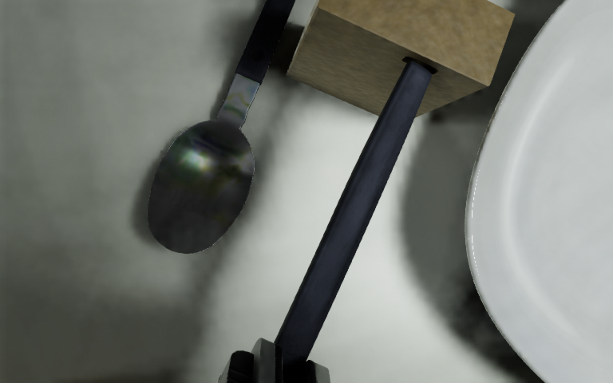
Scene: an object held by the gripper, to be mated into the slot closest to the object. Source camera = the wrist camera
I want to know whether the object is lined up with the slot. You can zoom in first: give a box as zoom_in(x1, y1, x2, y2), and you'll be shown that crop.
zoom_in(350, 0, 510, 160)
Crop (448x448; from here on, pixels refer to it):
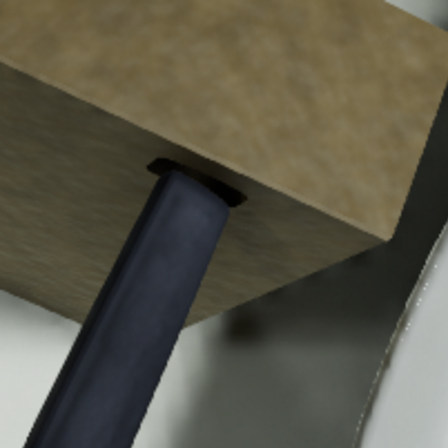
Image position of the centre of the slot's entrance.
(197, 182)
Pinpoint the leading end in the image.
(199, 185)
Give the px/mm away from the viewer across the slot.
3.7
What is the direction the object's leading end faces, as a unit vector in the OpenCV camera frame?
[0.42, -0.90, 0.06]
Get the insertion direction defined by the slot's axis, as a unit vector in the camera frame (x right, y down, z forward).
[0.35, -0.93, 0.07]
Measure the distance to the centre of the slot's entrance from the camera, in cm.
15.2 cm
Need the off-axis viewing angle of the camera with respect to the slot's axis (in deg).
66
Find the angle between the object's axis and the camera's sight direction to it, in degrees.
67
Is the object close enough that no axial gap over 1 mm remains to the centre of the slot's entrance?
Yes
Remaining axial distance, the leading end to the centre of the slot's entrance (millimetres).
1 mm
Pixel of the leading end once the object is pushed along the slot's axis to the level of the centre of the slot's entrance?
(201, 181)
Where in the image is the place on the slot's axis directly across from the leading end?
(196, 186)
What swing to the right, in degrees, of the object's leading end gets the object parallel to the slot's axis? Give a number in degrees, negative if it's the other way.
-4
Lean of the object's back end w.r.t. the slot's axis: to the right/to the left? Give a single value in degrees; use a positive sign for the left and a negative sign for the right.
4
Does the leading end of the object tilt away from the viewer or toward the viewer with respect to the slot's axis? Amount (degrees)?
0 deg
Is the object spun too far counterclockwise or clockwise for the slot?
Clockwise
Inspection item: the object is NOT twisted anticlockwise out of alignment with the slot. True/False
True
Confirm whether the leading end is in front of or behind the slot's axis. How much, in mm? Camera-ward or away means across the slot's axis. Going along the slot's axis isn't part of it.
1 mm in front
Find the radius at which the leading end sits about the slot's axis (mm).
1
